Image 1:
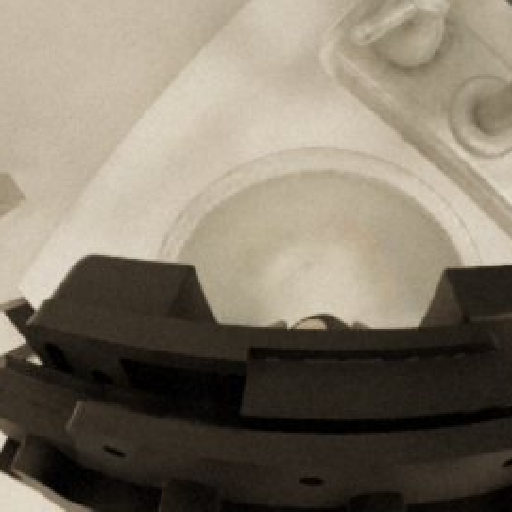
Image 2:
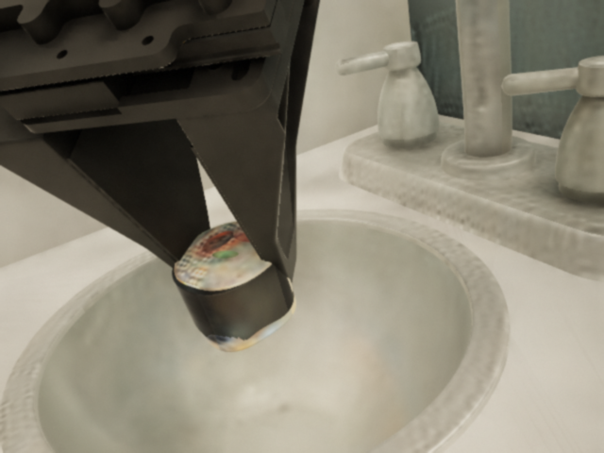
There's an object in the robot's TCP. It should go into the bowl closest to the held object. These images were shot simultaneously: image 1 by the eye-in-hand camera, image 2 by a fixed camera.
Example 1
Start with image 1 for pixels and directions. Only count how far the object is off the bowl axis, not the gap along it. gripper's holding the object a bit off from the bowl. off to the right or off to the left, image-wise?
to the right
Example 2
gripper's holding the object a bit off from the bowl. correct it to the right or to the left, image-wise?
to the left
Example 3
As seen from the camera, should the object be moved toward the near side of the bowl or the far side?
near
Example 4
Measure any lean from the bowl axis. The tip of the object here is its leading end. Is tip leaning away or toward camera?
toward
